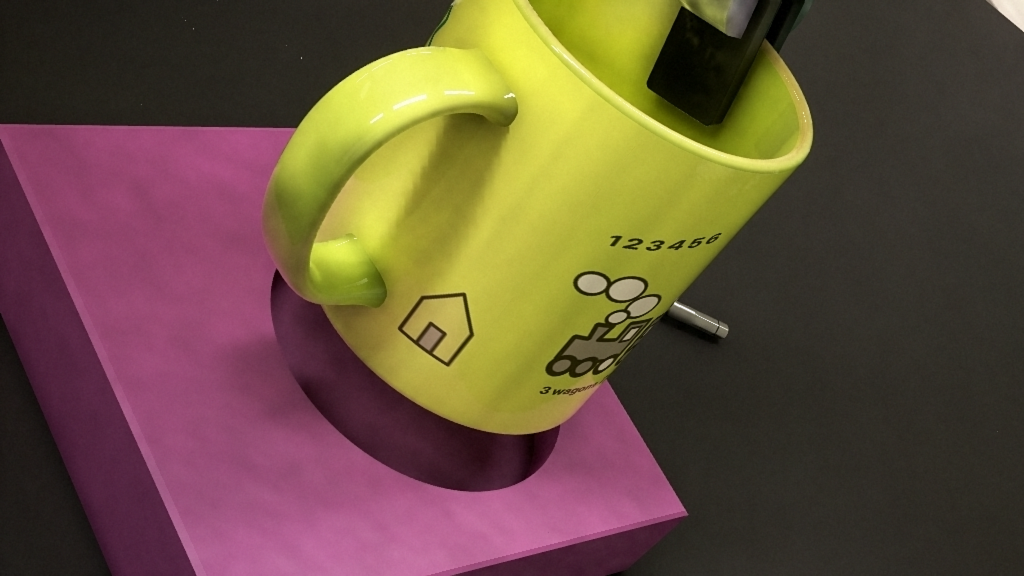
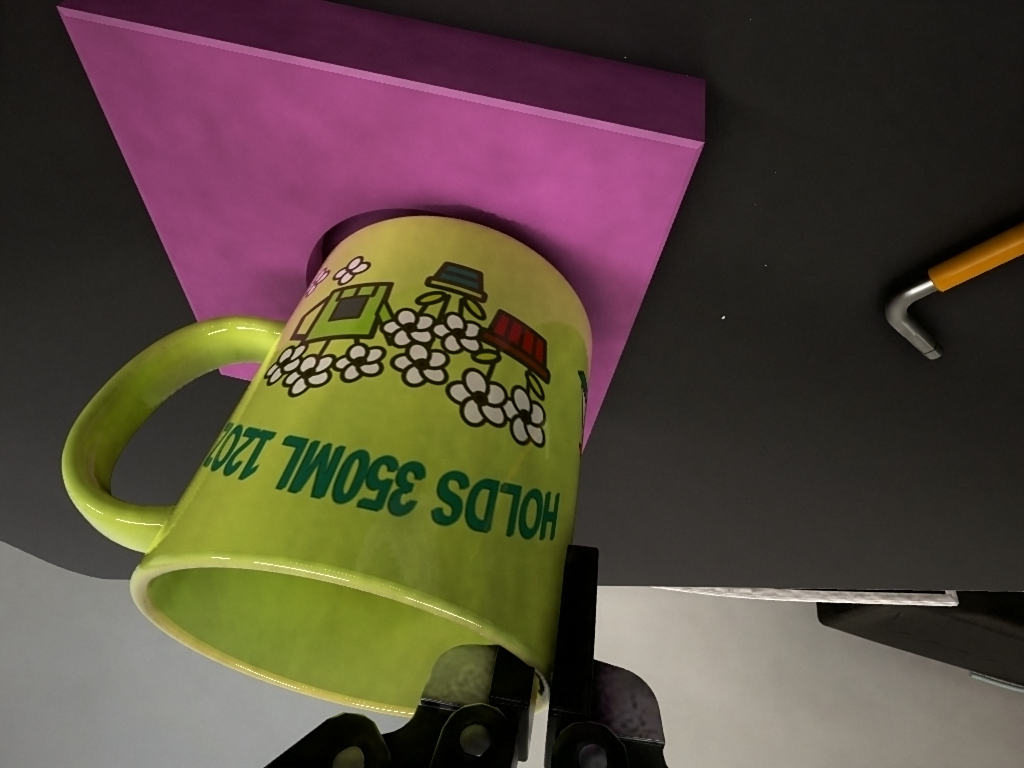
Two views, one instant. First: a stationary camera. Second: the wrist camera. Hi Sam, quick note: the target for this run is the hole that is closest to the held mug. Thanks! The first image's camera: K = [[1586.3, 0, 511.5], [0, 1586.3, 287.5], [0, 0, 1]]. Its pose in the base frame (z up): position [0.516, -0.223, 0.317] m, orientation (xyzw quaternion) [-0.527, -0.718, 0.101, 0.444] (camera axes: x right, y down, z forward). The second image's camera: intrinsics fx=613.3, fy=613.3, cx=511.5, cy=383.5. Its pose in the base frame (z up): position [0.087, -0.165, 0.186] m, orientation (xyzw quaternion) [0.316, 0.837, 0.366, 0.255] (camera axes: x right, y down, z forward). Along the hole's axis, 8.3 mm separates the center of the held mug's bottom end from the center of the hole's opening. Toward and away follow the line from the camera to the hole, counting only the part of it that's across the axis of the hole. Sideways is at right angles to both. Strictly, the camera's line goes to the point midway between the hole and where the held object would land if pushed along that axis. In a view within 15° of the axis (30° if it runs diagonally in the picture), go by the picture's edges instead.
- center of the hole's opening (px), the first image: (421, 349)
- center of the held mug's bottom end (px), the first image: (449, 308)
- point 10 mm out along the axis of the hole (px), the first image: (441, 326)
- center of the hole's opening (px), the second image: (435, 321)
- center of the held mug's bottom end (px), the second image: (453, 332)
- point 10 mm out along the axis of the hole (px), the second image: (427, 344)
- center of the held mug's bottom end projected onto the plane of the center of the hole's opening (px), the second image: (460, 313)
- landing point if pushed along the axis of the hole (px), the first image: (433, 327)

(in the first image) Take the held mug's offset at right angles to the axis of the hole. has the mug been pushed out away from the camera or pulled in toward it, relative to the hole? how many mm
pushed out away from the camera, 10.0 mm

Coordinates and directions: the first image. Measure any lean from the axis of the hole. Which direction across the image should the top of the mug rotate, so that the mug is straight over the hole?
Right

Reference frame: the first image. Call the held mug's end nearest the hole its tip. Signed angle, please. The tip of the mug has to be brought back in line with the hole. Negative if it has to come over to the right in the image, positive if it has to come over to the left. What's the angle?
2°

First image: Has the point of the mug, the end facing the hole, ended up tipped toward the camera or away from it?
Toward the camera

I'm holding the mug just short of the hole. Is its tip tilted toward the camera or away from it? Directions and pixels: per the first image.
Toward the camera.
